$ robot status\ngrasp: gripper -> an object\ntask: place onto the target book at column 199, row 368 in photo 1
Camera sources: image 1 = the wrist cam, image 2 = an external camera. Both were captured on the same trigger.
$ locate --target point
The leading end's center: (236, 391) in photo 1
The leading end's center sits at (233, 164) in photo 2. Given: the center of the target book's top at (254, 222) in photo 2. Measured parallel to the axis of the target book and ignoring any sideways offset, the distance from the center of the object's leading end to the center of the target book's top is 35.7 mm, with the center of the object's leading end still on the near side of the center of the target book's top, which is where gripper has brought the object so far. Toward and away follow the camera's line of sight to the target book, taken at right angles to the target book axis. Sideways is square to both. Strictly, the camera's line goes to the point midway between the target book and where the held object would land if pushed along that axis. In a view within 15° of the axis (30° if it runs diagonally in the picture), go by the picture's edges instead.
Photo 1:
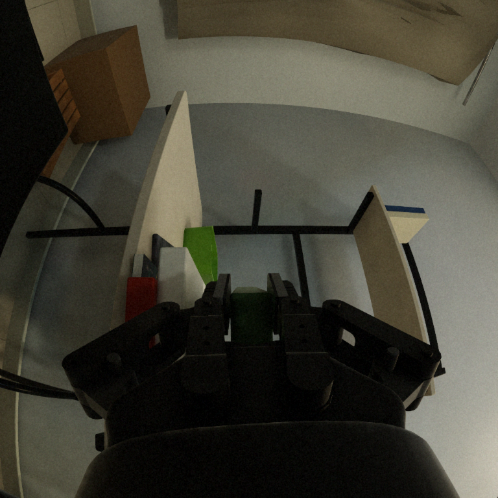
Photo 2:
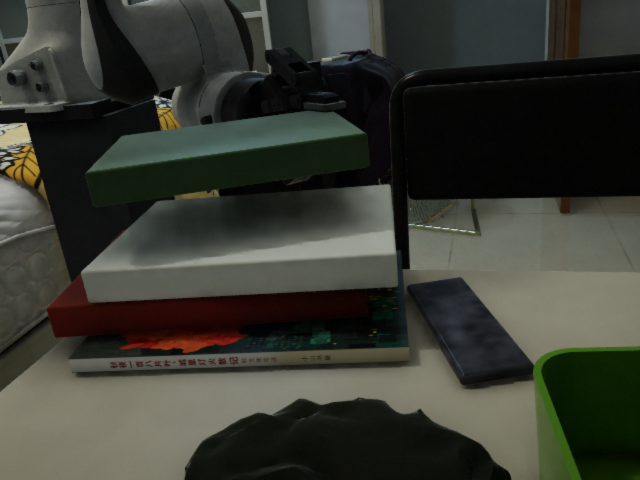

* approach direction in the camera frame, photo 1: [-1.00, 0.01, -0.06]
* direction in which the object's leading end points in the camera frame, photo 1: [-1.00, 0.01, -0.03]
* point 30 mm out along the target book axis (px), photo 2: (248, 182)
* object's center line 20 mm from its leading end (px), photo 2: (228, 138)
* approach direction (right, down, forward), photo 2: [0.10, 0.93, 0.37]
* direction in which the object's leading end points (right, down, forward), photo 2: [0.11, 0.93, 0.34]
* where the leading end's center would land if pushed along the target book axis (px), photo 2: (240, 209)
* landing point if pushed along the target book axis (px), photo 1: (194, 391)
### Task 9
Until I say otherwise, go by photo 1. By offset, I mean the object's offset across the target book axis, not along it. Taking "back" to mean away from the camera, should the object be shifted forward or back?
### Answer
back
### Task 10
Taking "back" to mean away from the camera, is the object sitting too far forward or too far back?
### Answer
too far forward
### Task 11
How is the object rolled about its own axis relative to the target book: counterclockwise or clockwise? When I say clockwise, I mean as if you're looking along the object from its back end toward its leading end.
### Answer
counterclockwise
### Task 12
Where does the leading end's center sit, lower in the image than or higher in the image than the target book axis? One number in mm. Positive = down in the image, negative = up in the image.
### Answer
22.0
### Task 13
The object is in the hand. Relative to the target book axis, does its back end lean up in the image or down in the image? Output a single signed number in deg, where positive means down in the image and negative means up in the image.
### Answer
0.9
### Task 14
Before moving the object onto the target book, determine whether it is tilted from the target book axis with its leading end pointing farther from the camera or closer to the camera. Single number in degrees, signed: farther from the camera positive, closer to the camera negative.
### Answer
1.5
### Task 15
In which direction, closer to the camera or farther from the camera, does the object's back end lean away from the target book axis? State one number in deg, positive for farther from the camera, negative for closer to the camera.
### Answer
-1.5
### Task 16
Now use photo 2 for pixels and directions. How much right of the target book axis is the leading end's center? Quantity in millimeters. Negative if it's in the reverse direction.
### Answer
-9.1
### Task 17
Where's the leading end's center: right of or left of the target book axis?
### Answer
left
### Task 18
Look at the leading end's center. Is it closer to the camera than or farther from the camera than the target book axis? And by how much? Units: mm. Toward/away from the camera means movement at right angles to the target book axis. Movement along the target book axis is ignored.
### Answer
Hard to tell from this view: somewhere between 29.0 mm farther and 39.0 mm farther. A closer look or another angle would help.
